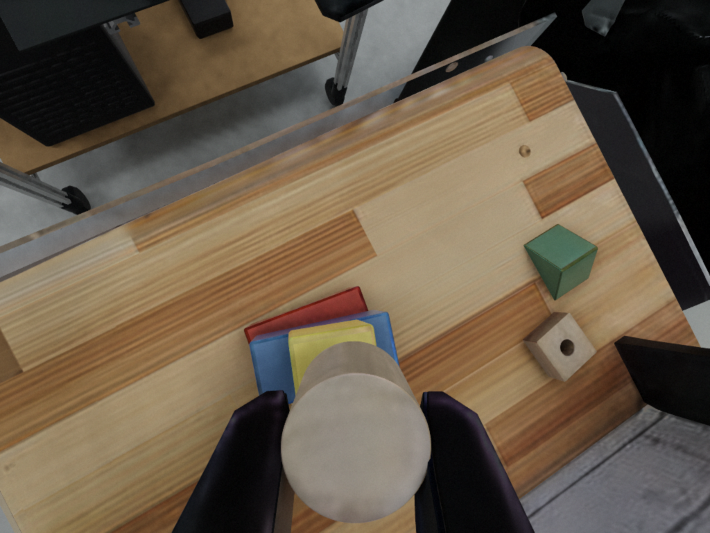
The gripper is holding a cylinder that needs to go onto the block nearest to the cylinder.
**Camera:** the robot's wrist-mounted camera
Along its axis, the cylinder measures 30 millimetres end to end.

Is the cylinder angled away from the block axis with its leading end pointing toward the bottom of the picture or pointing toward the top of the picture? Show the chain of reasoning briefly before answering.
Leading end at [353, 393]
20 mm back along its center line: [355, 426]
If it were straight, that would be at [368, 417]
The difference has a component of 8.3 px toward the bottom of the picture
At about 4.86 px/mm, that's 8.3 / 4.86 = 1.7 mm
Its back end leans asin(1.7 / 20) = 5° that way, so its leading end points toward the top of the picture
Final answer: Up
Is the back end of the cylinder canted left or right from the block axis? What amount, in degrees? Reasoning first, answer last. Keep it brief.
Leading end at [353, 393]
20 mm back along its center line: [355, 426]
If it were straight, that would be at [368, 417]
The difference has a component of 13.4 px left
At about 4.64 px/mm, that's 13.4 / 4.64 = 2.9 mm
Its back end leans asin(2.9 / 20) = 8° that way, so its leading end points right
Final answer: Left, 8°
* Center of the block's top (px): [337, 373]
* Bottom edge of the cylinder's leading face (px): [353, 447]
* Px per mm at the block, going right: 2.9
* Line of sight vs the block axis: 13°
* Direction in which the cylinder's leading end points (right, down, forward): [-0.02, -0.01, 1.00]
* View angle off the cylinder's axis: 19°
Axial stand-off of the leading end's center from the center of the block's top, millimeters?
Hard to tell from nearly end-on: about 19 to 33 mm. A look from the side would settle it.
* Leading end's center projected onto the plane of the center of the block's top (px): [339, 372]
